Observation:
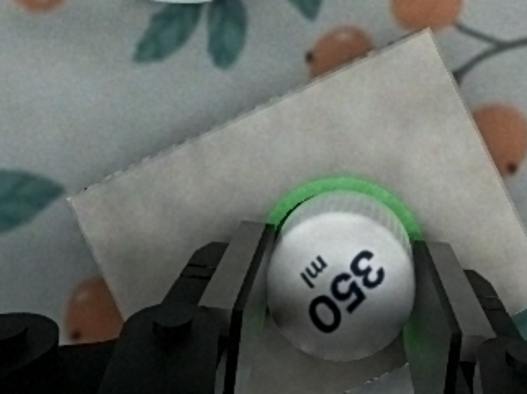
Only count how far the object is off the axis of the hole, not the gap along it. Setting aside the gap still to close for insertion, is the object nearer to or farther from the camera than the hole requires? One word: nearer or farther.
nearer
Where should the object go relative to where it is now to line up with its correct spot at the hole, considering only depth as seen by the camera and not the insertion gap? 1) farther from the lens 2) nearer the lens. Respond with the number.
1
